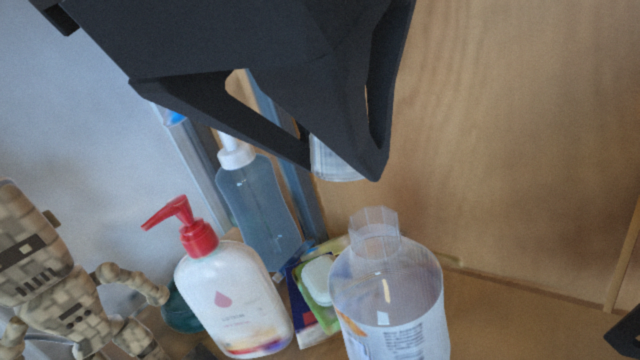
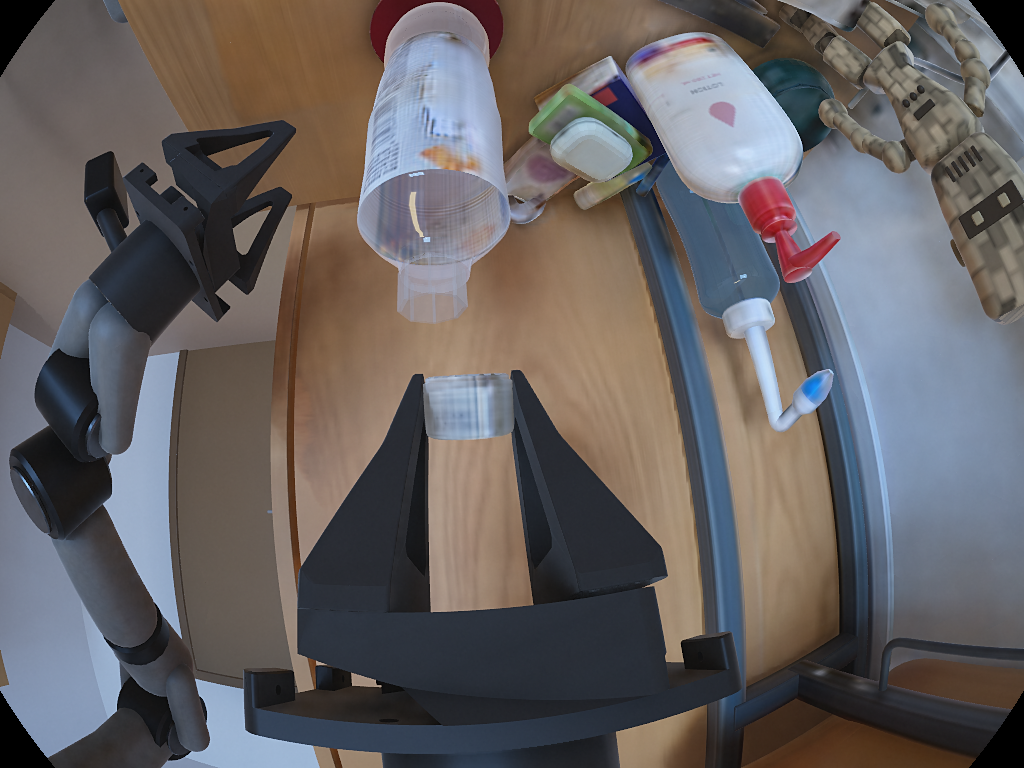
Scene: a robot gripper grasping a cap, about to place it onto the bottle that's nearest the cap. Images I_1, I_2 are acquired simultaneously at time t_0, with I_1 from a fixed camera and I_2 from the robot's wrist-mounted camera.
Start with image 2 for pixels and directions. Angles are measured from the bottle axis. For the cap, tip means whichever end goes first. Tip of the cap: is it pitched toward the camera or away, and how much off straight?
Toward, 16°
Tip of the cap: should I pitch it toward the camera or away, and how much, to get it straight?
Away, 16°
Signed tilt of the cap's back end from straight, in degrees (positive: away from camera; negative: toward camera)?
+16°
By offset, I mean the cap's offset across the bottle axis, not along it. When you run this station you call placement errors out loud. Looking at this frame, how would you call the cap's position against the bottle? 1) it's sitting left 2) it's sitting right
2
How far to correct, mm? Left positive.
10 mm
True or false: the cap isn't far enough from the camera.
False
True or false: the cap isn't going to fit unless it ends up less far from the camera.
True
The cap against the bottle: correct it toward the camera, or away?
toward the camera
